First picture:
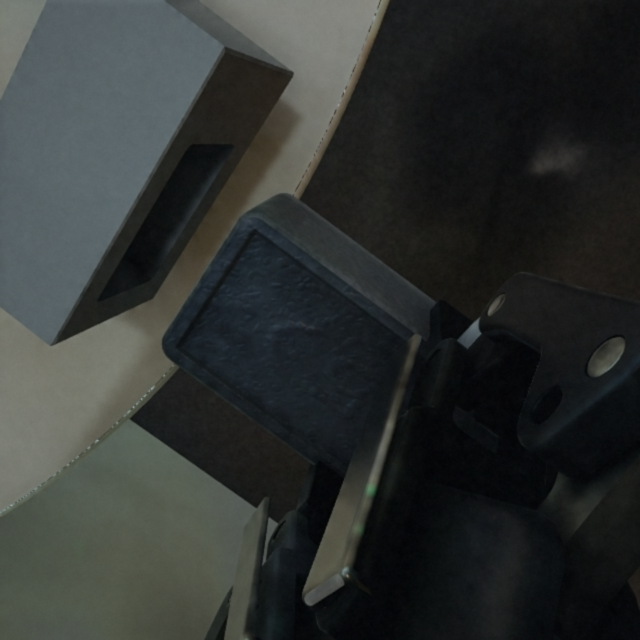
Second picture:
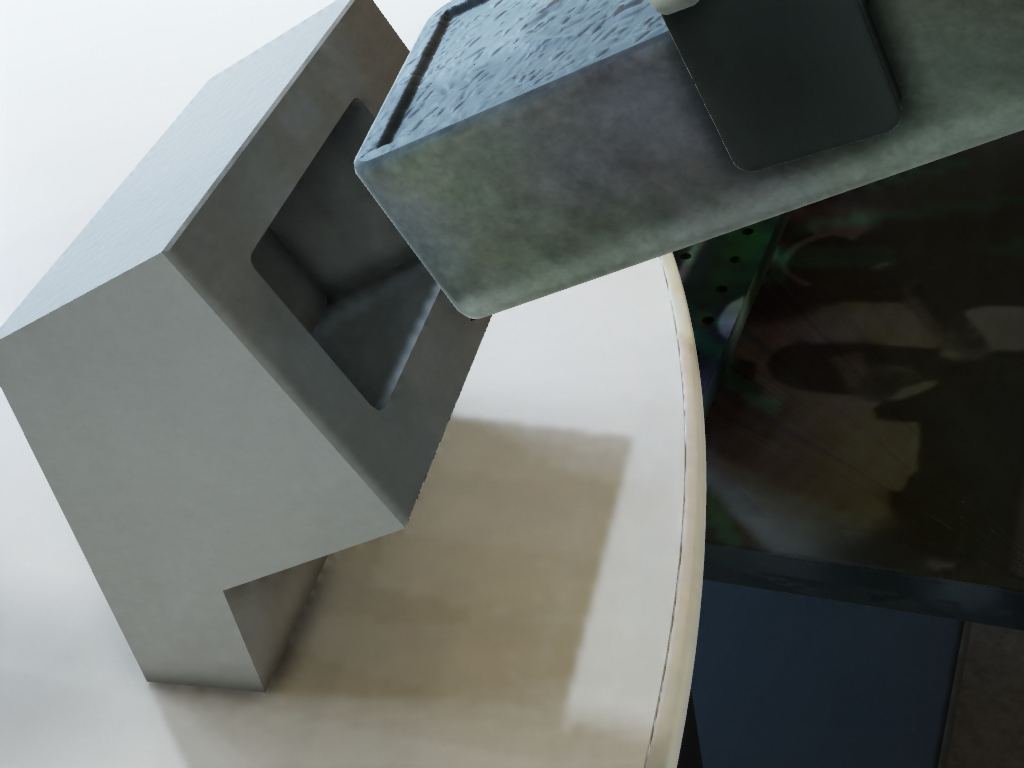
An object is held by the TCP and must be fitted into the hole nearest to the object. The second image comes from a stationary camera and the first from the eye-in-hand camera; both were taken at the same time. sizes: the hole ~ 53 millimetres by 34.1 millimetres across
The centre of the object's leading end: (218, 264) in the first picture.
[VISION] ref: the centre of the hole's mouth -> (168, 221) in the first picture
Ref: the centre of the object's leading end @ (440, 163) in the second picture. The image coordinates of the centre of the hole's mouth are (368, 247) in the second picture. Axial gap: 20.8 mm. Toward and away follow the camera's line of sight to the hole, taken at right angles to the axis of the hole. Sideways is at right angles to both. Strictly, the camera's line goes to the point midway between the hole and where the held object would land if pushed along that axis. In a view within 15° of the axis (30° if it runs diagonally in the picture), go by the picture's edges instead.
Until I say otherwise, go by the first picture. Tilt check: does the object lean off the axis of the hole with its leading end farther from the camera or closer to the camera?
Closer
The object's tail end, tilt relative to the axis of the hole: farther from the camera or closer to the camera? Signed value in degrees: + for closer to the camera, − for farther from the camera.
-4
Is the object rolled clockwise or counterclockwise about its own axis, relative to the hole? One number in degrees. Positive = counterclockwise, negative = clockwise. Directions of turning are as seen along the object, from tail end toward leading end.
+3
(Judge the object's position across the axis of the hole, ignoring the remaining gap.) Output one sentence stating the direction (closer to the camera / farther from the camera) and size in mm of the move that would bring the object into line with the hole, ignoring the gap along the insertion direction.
Move it 6.9 mm farther from the camera.
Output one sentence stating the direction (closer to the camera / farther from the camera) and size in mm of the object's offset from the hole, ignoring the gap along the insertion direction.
The object is 6.9 mm closer to the camera.
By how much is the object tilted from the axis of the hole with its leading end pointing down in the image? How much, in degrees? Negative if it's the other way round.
+1
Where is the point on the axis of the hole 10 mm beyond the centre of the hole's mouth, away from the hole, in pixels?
(195, 241)
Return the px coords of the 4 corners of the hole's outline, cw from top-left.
(189, 144), (236, 144), (151, 280), (94, 303)
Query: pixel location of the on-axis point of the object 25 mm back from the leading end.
(290, 318)
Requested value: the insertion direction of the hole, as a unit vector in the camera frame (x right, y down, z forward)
[-0.79, -0.61, 0.03]
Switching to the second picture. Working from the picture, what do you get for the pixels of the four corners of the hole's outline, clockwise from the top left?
(356, 93), (464, 237), (380, 417), (246, 259)
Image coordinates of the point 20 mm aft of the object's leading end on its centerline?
(545, 119)
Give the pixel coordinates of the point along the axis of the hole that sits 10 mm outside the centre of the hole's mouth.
(412, 225)
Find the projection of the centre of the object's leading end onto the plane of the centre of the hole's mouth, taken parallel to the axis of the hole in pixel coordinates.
(346, 211)
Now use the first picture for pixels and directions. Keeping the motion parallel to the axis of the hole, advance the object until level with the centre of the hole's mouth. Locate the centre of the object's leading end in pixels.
(159, 219)
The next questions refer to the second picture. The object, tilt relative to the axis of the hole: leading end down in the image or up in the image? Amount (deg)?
4° up
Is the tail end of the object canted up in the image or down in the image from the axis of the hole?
Down
